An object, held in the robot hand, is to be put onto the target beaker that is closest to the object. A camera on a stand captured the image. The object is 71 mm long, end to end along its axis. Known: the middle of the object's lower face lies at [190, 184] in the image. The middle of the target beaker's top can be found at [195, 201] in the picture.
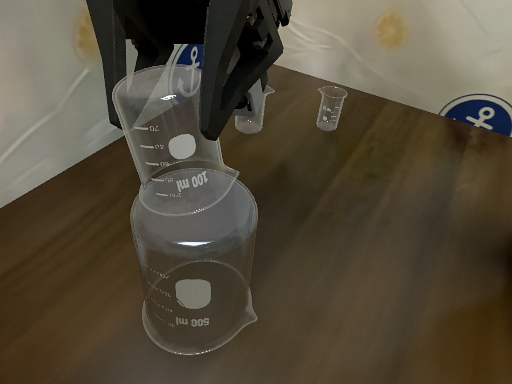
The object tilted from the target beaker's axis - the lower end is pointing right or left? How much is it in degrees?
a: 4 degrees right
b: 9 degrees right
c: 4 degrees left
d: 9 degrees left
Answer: b
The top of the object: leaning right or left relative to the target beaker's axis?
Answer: left
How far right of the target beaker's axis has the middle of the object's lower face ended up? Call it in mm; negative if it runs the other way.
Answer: -3.1
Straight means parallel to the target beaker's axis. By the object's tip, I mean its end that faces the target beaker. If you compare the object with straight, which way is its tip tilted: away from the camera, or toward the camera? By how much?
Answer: Toward the camera, 4 degrees
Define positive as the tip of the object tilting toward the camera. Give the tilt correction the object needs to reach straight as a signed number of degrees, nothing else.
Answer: -4
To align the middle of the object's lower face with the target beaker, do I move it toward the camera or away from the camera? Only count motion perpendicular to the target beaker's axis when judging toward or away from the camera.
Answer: away
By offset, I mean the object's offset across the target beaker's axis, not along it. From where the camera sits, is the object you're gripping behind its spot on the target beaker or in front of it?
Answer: In front
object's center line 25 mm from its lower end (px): [181, 152]
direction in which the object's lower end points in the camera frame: [0.09, 0.78, 0.62]
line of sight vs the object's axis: 54 degrees
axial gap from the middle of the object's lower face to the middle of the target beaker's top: 17.9 mm
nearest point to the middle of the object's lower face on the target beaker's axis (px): [194, 181]
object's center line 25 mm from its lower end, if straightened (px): [188, 152]
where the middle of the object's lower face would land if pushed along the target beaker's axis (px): [190, 205]
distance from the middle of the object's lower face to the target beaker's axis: 4.5 mm
